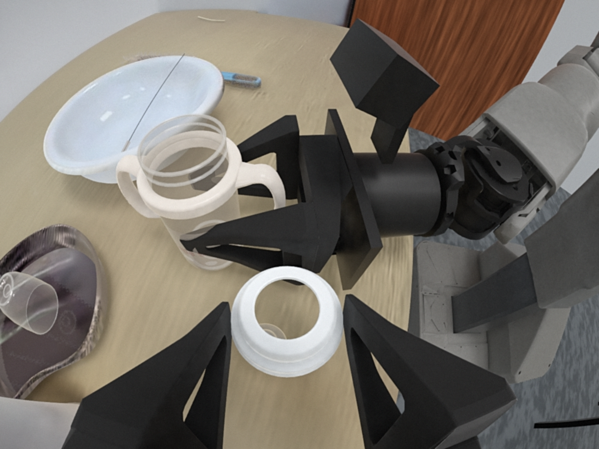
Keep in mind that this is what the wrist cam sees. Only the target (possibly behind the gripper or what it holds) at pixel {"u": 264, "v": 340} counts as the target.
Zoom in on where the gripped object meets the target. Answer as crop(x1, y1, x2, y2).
crop(190, 200, 360, 370)
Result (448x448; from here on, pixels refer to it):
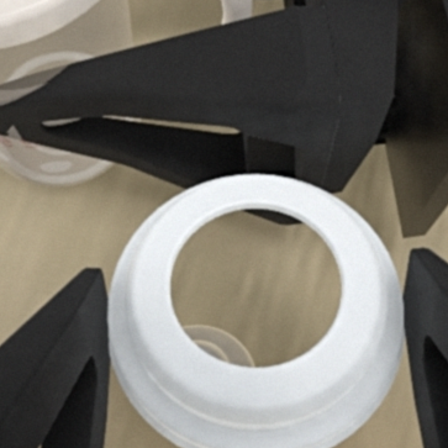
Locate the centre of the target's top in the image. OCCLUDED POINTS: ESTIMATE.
(197, 369)
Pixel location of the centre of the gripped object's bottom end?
(255, 321)
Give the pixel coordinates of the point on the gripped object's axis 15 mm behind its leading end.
(256, 298)
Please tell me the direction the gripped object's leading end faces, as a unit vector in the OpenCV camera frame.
[-0.05, 0.58, 0.81]
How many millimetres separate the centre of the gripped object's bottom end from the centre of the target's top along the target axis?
Can't tell exactly when looking along the axis: about 0 to 11 mm. A look from the side would settle it.
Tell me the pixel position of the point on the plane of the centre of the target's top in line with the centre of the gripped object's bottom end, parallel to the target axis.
(252, 328)
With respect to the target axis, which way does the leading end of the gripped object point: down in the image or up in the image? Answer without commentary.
down
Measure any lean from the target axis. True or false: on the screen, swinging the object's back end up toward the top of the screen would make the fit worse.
True
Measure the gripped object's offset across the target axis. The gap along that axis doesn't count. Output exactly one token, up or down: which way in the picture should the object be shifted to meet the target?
down
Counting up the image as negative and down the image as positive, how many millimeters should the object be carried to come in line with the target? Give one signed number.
+8.2 mm
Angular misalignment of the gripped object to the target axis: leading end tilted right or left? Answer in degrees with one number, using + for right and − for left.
+4
